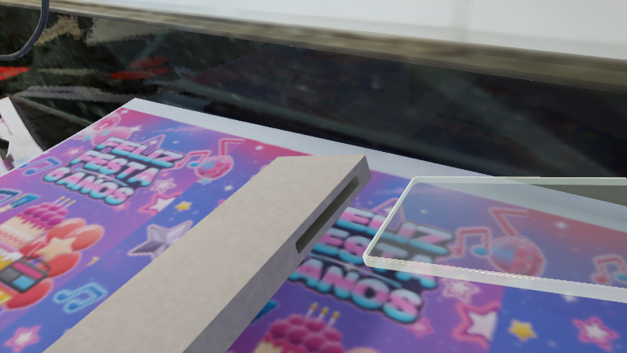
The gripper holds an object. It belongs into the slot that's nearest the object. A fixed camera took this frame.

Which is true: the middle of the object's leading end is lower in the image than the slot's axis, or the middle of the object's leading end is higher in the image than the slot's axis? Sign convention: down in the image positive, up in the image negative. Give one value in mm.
0.3

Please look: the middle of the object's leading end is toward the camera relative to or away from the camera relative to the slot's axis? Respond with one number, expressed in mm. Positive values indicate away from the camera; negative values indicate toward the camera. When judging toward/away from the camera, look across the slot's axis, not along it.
-5.1

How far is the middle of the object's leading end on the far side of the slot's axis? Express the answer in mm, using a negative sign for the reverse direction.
-5.1

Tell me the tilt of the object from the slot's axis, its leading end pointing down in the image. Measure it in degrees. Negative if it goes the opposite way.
0

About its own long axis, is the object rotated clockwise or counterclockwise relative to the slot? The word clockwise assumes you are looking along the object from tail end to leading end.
Counterclockwise

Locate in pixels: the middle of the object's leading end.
[389, 215]

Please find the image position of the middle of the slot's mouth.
[330, 210]

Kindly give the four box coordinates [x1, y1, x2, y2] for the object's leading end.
[359, 175, 414, 265]

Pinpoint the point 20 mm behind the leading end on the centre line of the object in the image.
[469, 220]

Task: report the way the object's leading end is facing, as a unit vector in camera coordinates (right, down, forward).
[-0.81, -0.01, 0.59]

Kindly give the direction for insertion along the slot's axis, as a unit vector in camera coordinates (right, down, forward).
[-0.80, 0.00, 0.60]

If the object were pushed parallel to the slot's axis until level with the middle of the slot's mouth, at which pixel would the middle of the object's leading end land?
[319, 211]
